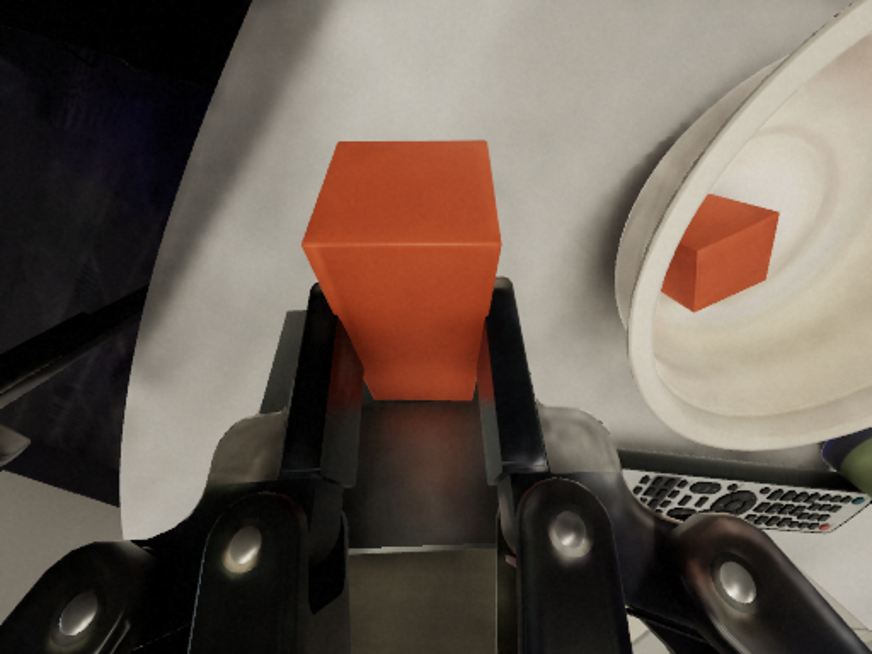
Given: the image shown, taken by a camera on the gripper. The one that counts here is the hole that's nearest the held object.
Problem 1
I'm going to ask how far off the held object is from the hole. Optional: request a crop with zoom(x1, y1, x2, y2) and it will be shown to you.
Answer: zoom(290, 120, 620, 450)
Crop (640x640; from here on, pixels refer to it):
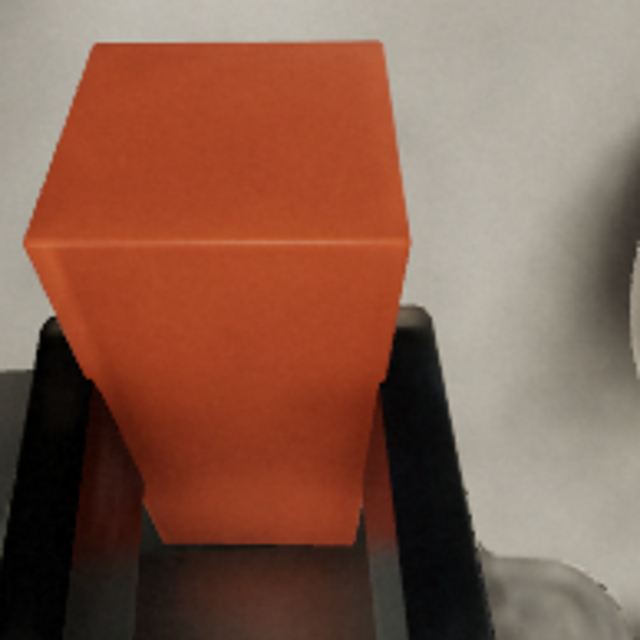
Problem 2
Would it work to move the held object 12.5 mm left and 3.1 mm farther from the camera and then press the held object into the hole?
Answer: No. Twist the held object 3° counterclockwise, as seen from its tail end. Then make that move, and guide it straight in.
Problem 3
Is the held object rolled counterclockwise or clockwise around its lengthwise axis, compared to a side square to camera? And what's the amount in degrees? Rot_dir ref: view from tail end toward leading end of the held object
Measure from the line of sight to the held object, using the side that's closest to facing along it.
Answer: clockwise, 7°
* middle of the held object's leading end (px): (261, 460)
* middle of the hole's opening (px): (184, 465)
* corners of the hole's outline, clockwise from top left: (105, 394), (272, 387), (277, 548), (81, 556)
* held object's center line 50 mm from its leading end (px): (237, 213)
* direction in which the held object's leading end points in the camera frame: [0.02, 0.56, 0.83]
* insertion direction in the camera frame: [0.02, 0.56, 0.83]
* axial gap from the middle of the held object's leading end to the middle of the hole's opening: 1.8 mm
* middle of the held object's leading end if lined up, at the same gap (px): (182, 459)
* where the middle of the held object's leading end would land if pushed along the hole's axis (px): (262, 465)
